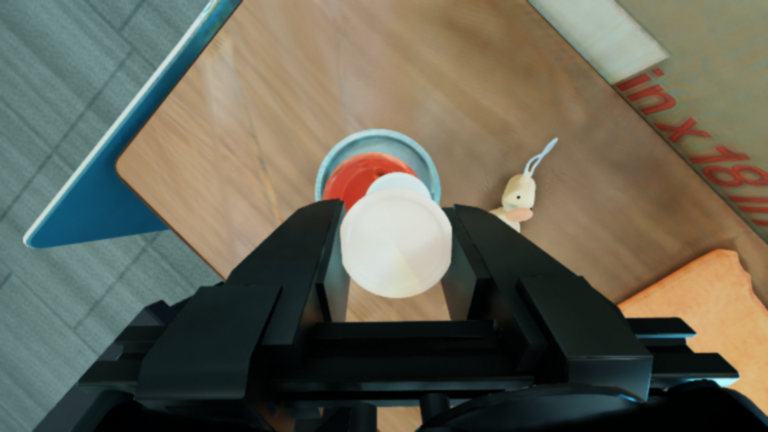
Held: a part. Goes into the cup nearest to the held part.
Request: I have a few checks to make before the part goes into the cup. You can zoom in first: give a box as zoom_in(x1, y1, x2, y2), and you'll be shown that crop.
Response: zoom_in(240, 60, 530, 350)
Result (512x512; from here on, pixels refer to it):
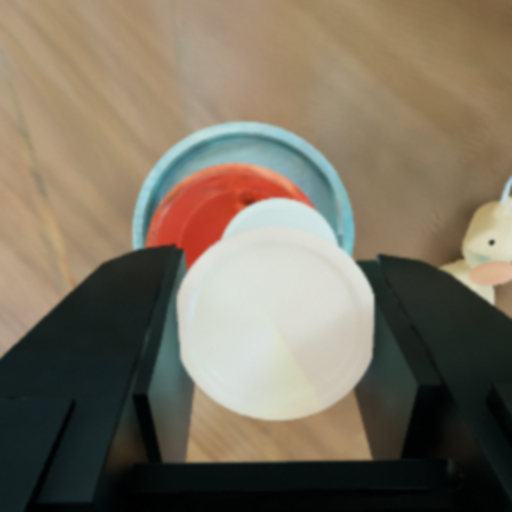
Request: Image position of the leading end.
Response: (278, 258)
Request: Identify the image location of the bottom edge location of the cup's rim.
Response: (235, 339)
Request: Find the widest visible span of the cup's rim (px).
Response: 168 px
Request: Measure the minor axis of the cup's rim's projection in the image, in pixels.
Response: 165 px
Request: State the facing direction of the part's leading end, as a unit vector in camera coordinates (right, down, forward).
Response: [0.06, -0.24, 0.97]
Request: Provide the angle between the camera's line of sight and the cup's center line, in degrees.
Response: 7 degrees
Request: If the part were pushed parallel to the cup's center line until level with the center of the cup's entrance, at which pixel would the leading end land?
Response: (278, 257)
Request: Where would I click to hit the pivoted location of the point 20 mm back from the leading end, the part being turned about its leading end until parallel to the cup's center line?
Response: (276, 262)
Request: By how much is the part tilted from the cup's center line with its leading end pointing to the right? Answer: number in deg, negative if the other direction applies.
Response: 0
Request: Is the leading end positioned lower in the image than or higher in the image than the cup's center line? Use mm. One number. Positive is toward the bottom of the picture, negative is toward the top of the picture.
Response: 0.2
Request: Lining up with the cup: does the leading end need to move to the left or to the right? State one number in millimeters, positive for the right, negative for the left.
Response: -11.1
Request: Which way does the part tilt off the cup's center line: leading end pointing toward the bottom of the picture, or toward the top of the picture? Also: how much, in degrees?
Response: up, 9 degrees
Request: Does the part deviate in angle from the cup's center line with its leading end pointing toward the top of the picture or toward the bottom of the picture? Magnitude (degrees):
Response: up, 9 degrees
